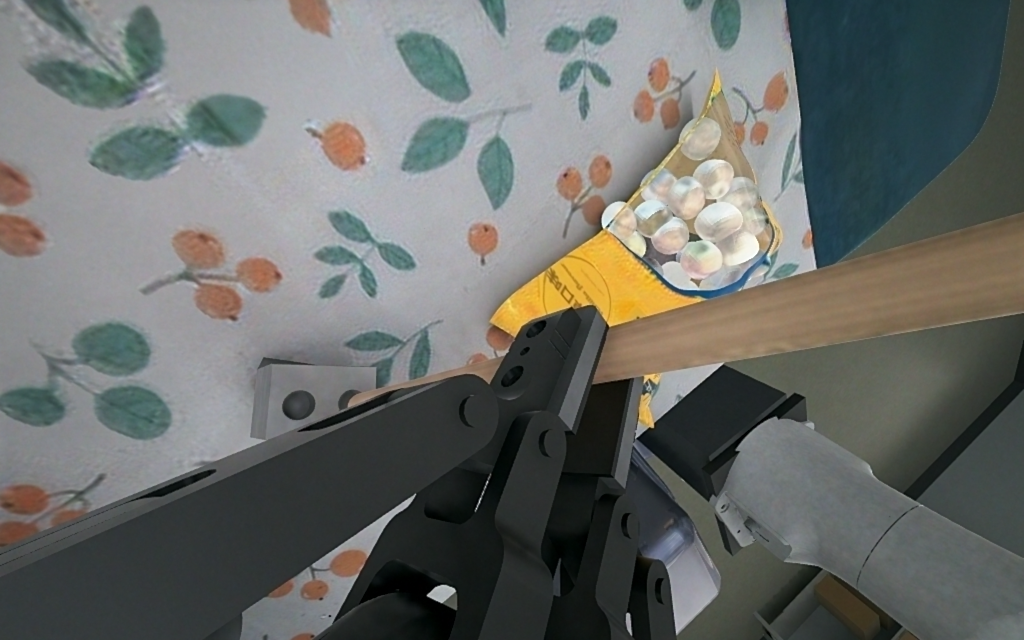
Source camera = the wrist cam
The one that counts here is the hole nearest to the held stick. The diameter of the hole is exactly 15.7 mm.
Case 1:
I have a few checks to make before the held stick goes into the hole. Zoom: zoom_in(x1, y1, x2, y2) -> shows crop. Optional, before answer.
zoom_in(310, 360, 410, 460)
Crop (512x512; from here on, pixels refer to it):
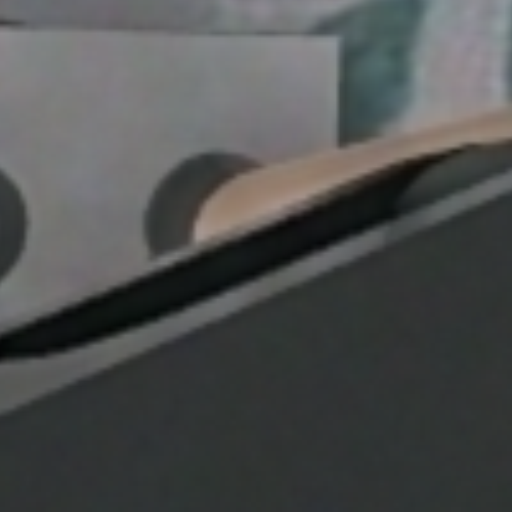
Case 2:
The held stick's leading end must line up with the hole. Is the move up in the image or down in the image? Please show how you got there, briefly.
Leading end at (259, 241), hole at (216, 220)
Gap along the axis ≈ 15.3 mm
Pushed straight in, it lands at (203, 243)
Its miss has a component of 22.9 px down in the image
Scale that way ≈ 9.06 px/mm
Offset = 22.9 / 9.06 = 2.5 mm
Answer: Up
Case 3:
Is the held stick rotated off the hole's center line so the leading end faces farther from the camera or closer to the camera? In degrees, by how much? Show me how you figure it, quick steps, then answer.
If it were straight, the held stick would be seen about 23° from end-on
It's seen about 25° from end-on
Its back end leans 25 - 23 = 2° farther from the camera, so its leading end points closer to the camera
Answer: Closer, 2 degrees
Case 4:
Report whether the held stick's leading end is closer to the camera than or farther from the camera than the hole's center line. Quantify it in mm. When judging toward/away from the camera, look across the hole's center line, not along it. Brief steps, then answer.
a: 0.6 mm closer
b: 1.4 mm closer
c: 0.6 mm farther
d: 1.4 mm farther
Leading end at (259, 241), hole at (216, 220)
Gap along the axis ≈ 15.3 mm
Pushed straight in, it lands at (203, 243)
Its miss has a component of 12.4 px closer to the camera
Scale that way ≈ 8.99 px/mm
Offset = 12.4 / 8.99 = 1.4 mm
Answer: b
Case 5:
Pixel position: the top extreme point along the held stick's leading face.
(259, 170)
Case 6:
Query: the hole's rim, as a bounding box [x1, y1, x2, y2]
[143, 151, 285, 289]
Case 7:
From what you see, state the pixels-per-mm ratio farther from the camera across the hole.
8.9
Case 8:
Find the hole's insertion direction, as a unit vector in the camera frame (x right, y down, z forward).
[-0.70, 0.18, 0.69]
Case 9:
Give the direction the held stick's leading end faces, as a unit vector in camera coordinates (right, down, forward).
[-0.72, 0.25, 0.65]
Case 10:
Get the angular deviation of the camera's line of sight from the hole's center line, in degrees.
22 degrees
